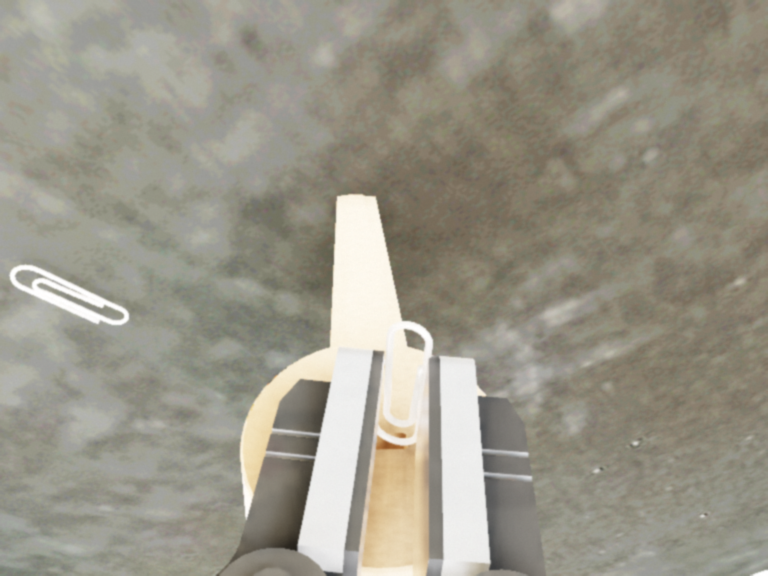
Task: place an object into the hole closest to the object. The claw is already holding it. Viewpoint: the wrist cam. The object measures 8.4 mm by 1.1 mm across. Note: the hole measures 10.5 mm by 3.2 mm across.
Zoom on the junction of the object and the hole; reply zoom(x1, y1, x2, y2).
zoom(320, 320, 480, 480)
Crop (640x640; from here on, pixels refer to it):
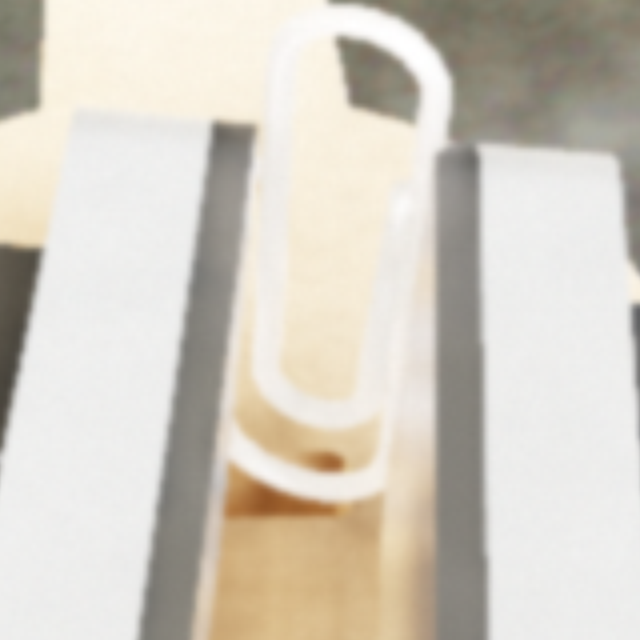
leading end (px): (297, 489)
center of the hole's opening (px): (228, 485)
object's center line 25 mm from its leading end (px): (342, 89)
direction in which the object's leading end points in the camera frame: [-0.06, 0.71, 0.70]
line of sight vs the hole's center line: 35°
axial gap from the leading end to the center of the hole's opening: 0.8 mm
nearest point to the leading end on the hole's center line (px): (230, 473)

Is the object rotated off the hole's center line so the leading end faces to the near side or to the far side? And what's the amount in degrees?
0°

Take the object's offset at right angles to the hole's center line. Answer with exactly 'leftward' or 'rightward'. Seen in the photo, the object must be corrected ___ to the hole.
leftward

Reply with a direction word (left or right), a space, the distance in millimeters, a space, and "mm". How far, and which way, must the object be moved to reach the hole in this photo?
left 2.8 mm

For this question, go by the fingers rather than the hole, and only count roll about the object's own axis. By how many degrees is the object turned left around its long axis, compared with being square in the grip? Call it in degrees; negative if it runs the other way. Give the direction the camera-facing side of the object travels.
13

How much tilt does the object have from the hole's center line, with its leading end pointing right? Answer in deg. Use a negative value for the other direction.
1

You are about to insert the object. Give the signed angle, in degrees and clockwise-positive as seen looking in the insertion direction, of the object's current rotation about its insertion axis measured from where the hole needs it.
+22°

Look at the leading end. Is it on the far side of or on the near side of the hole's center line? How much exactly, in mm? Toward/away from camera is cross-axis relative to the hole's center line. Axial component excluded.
near side, 0.3 mm
